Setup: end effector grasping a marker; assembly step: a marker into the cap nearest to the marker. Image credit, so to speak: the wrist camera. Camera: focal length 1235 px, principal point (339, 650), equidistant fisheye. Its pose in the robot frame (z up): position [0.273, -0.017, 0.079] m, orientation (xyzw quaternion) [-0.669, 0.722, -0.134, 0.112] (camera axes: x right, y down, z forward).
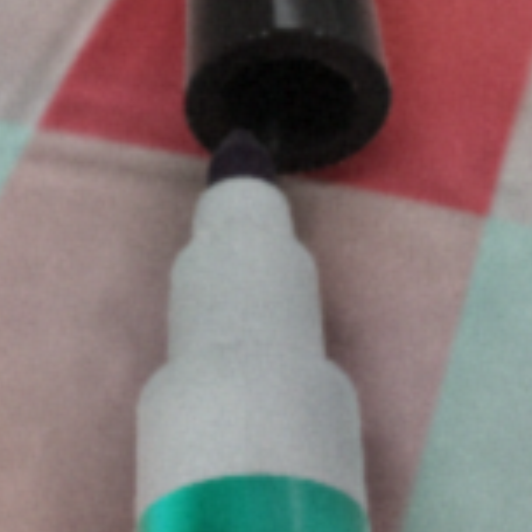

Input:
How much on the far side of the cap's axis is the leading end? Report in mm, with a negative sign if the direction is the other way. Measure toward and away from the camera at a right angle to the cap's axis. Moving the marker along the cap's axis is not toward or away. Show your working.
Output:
Leading end at (240, 133), cap at (288, 108)
Gap along the axis ≈ 1.0 mm
Pushed straight in, it lands at (239, 125)
Its miss has a component of 13.5 px to the far side
Scale that way ≈ 8.67 px/mm
Offset = 13.5 / 8.67 = 1.6 mm
=> 1.6

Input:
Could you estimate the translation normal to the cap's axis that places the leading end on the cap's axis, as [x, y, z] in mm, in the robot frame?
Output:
[0.0, -3.9, 1.6]

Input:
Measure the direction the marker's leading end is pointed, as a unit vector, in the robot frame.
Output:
[1.00, -0.02, -0.04]

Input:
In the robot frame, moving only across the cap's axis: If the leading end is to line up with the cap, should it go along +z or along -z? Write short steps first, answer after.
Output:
Move right ≈ 3.9 mm, along [0.00, -1.00, 0.01]
Move to the far side ≈ -1.6 mm, along [0.00, -0.01, -1.00]
z: 3.9 × 0.01 + -1.6 × -1.0 = 1.6 mm
=> +z

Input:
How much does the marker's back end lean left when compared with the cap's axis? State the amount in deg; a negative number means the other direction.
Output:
1

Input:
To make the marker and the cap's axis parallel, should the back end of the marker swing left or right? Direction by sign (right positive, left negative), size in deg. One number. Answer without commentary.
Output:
1

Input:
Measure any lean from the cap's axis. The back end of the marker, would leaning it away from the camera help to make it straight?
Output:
Yes
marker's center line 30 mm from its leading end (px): (249, 450)
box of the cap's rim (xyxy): [218, 58, 357, 154]
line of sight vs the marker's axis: 43°
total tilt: 3°
